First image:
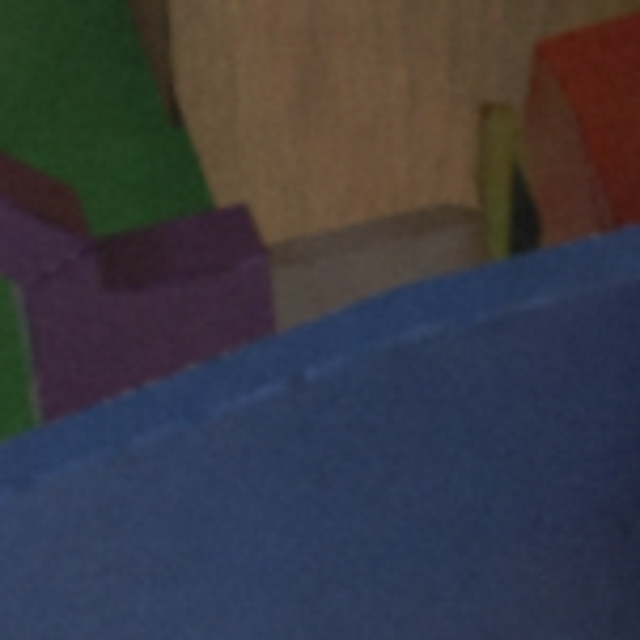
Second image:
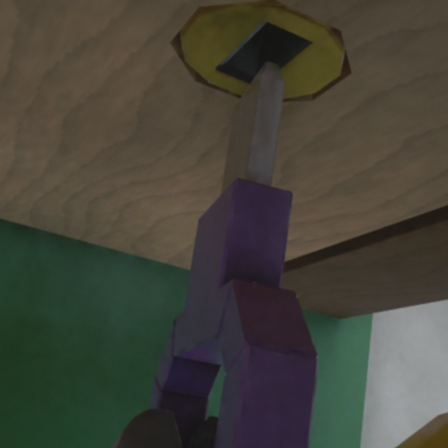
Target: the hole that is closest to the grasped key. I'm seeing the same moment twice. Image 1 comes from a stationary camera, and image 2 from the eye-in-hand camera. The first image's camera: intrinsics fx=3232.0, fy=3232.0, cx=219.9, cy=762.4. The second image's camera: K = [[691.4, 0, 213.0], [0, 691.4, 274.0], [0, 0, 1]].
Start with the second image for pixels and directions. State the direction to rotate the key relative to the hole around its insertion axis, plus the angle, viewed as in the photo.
clockwise, 11°
